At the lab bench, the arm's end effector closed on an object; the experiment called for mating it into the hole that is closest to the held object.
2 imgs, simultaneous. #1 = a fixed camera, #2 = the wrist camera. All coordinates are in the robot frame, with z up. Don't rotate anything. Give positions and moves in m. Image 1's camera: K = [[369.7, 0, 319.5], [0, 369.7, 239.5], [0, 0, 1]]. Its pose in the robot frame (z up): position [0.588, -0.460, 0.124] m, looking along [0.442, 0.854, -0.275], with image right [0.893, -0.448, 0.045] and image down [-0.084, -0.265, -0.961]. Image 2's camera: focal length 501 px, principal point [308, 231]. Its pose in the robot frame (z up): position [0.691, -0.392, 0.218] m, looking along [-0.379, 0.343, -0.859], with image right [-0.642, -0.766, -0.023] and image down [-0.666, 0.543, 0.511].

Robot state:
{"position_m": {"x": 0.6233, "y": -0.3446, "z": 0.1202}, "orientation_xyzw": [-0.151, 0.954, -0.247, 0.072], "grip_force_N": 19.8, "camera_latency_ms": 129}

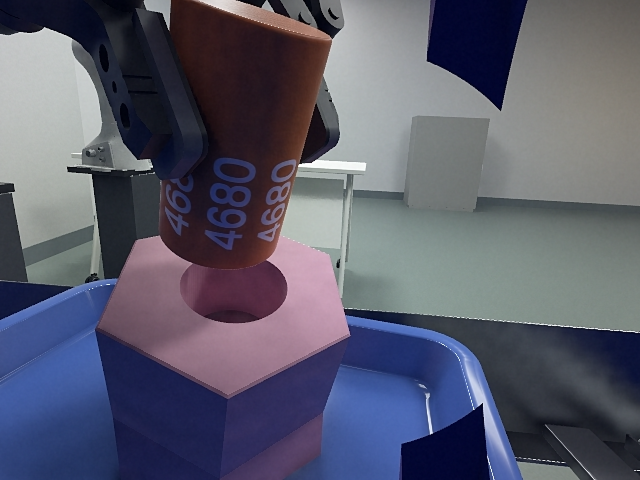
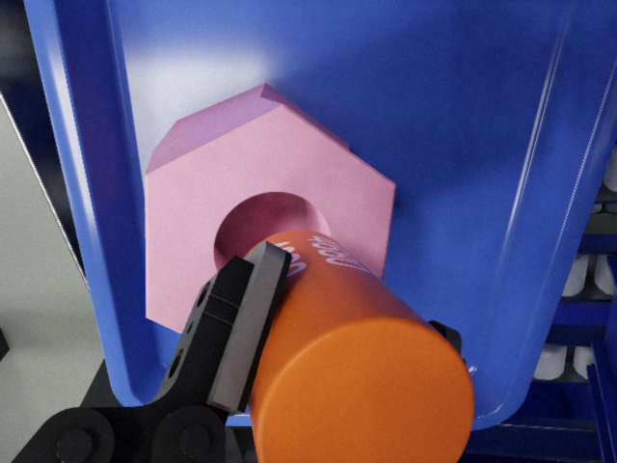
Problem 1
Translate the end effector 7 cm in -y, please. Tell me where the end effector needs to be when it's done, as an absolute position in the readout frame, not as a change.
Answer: {"x": 0.6233, "y": -0.4146, "z": 0.1202}

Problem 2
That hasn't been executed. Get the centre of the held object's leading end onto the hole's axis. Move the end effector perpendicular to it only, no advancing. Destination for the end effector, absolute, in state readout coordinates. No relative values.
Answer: {"x": 0.6303, "y": -0.3467, "z": 0.1194}
